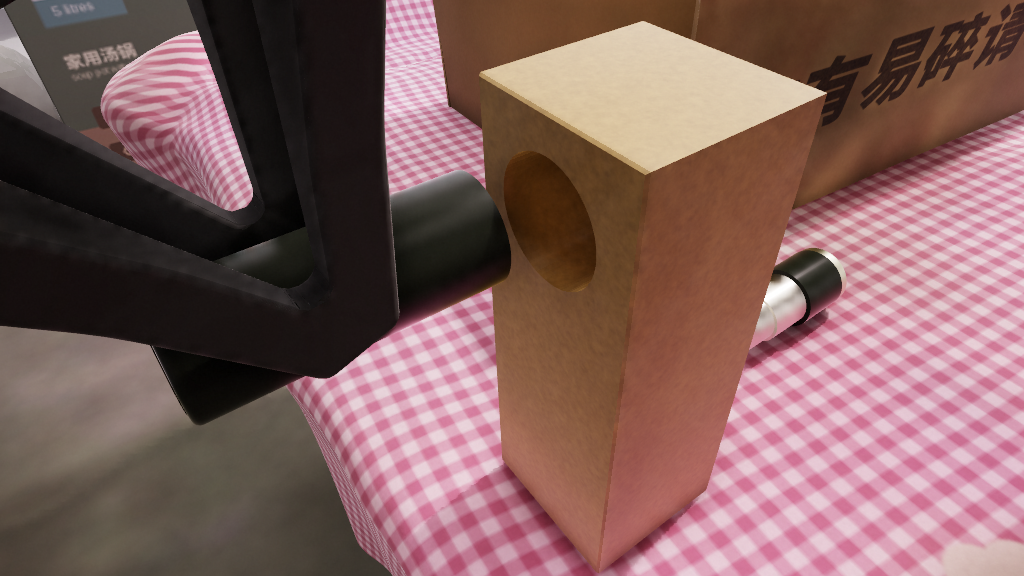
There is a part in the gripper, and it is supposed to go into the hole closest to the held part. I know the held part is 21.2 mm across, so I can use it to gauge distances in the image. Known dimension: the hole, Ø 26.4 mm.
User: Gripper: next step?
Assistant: Move the part 4.3 mm toward the bottom of the picture and 5.6 mm to the near side. Then guide it straight in.

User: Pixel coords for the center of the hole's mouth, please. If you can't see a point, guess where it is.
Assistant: (546, 223)

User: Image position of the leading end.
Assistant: (476, 227)

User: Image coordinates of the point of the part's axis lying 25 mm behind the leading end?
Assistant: (345, 283)

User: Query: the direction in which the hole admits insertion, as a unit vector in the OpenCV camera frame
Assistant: [0.81, -0.40, 0.42]

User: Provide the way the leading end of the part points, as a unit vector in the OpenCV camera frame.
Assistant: [0.81, -0.39, 0.43]

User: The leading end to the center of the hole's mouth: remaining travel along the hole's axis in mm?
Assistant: 10.2 mm

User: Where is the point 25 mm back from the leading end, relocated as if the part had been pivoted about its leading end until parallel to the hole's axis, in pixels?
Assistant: (345, 284)

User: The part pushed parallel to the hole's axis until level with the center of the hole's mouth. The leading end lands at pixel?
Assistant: (523, 207)
